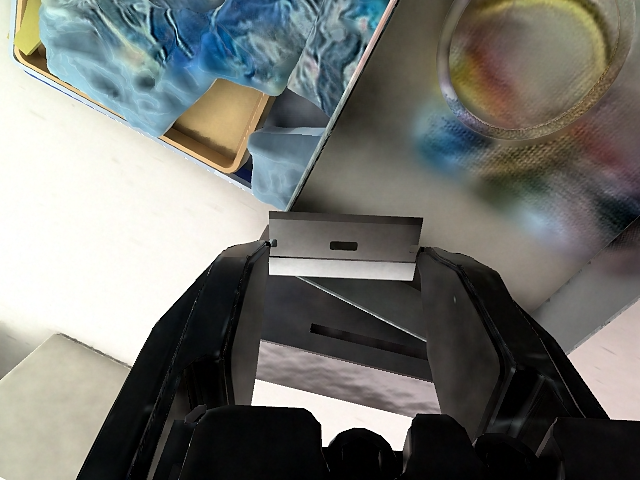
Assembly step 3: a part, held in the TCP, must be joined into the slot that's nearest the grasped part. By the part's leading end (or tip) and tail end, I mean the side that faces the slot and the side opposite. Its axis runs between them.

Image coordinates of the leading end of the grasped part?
[340, 277]
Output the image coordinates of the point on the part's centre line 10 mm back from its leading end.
[343, 246]
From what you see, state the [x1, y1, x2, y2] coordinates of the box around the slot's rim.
[309, 323, 439, 363]
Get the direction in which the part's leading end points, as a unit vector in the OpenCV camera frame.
[-0.05, 0.86, 0.51]
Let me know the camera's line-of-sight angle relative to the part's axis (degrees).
54
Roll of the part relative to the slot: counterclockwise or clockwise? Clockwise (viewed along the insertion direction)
Counterclockwise
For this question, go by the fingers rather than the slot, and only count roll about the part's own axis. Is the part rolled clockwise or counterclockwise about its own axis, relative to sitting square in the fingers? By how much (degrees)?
1° counterclockwise
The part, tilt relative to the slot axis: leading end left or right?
Right
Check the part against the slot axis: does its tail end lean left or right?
Left
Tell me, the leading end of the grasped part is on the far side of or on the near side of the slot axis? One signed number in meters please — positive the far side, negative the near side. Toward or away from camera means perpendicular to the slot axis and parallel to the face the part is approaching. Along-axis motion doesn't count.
-0.009
